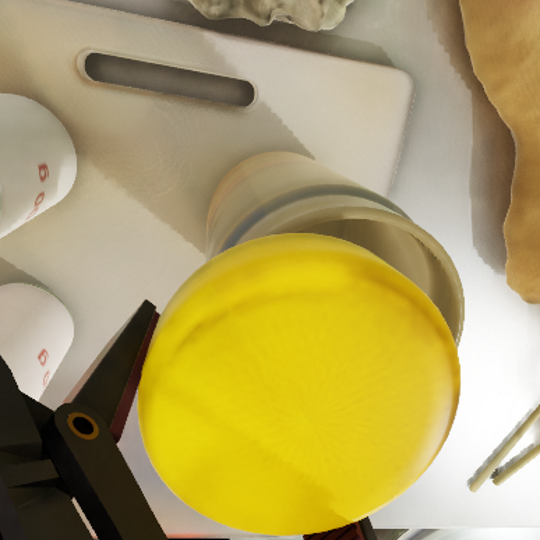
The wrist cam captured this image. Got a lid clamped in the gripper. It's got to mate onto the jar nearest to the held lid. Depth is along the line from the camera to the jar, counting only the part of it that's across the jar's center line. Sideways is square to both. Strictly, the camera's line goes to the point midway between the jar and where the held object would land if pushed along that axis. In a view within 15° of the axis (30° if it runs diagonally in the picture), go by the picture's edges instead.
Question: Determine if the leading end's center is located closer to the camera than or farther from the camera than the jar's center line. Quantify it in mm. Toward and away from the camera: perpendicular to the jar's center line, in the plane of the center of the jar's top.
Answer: farther, 1.4 mm

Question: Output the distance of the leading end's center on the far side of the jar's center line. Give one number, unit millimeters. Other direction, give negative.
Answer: 1.4

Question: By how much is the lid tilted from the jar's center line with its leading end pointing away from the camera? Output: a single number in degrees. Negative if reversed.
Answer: 3.0

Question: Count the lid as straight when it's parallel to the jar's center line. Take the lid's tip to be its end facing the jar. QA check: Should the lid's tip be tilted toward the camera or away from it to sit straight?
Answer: The tip should be tilted 3.0° toward the camera.
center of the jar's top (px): (341, 339)
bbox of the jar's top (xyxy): [212, 207, 464, 441]
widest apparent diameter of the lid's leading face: 281 px
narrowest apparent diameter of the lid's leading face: 246 px
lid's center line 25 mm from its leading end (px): (305, 414)
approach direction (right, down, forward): [-0.13, -0.45, 0.88]
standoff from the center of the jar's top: 4.7 mm
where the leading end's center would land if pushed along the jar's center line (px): (289, 365)
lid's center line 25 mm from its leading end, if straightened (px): (306, 418)
